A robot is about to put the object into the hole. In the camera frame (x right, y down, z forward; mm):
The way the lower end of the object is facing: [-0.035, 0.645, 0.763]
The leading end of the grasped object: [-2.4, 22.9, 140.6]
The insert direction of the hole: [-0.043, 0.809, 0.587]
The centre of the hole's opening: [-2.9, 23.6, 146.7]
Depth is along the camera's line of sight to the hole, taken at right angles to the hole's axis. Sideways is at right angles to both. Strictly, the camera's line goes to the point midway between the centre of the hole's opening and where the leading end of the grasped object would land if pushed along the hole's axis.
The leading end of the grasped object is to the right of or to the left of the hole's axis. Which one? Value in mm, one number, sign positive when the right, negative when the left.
0
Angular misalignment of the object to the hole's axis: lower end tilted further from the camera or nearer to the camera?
Further
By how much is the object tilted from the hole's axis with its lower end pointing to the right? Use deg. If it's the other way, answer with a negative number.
0
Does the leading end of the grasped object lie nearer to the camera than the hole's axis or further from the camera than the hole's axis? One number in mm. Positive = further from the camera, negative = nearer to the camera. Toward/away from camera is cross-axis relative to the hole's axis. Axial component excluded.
-5
